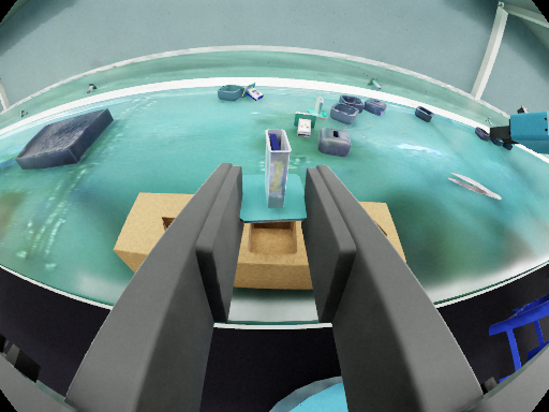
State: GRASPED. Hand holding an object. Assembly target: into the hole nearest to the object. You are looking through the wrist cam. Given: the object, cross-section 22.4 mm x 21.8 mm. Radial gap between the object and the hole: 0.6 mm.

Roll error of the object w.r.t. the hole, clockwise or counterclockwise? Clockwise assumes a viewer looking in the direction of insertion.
Counterclockwise
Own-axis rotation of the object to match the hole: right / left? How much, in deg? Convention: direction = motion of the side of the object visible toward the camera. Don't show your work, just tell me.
Left, 7 degrees
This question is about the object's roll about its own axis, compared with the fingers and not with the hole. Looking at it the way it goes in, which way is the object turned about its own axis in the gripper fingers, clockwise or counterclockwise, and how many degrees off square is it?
6° counterclockwise
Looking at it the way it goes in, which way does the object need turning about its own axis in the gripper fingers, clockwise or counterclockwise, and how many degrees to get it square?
6° clockwise
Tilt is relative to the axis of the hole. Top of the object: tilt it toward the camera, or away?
Toward
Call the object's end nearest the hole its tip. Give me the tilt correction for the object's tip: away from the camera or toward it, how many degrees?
Away from the camera, 4°
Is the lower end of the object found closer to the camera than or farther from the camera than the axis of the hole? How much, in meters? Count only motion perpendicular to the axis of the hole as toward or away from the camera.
Closer, 0.0103 m
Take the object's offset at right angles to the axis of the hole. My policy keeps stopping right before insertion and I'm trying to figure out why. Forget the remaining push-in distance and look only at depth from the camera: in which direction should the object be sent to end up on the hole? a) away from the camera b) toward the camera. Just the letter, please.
a
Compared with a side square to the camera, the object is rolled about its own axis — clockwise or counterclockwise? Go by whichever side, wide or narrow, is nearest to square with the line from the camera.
Counterclockwise
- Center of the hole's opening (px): (272, 232)
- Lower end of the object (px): (272, 199)
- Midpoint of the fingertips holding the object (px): (273, 197)
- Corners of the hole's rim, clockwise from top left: (250, 212), (295, 214), (297, 254), (247, 252)
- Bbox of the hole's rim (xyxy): [247, 212, 297, 254]
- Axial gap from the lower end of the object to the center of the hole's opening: 0.0341 m
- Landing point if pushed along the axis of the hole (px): (269, 250)
